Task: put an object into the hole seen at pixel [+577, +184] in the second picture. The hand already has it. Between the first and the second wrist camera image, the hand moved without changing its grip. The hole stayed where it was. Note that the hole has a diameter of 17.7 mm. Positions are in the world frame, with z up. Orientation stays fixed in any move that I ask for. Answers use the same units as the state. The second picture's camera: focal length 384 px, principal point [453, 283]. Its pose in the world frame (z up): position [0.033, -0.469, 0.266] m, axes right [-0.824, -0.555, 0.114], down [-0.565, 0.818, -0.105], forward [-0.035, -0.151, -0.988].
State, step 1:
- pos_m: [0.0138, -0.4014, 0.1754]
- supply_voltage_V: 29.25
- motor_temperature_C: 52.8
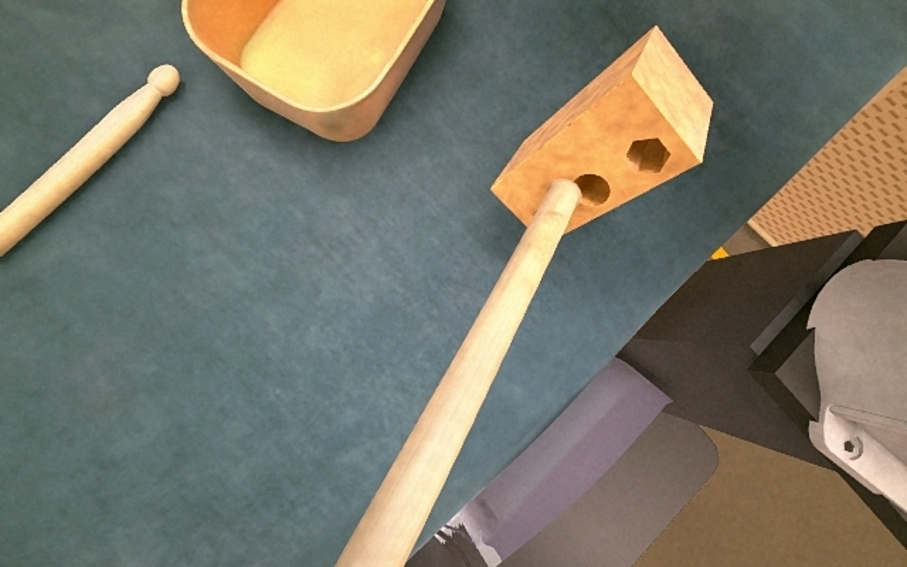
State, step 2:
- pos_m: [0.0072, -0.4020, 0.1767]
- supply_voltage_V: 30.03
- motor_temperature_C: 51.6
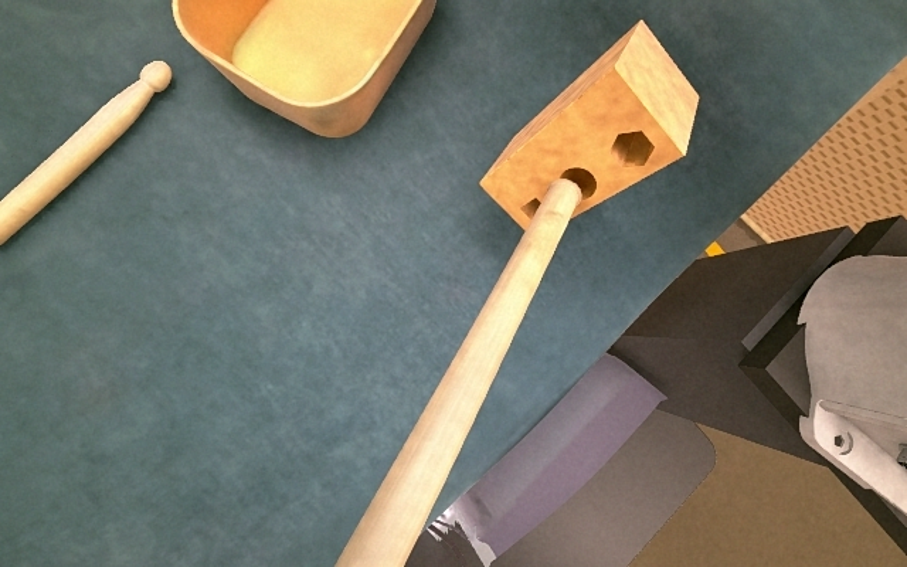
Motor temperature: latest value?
51.6 C
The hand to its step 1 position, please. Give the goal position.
[0.0138, -0.4014, 0.1754]
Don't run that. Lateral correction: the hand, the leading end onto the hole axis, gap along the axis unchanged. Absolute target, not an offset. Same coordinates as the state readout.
[0.0053, -0.4051, 0.1835]
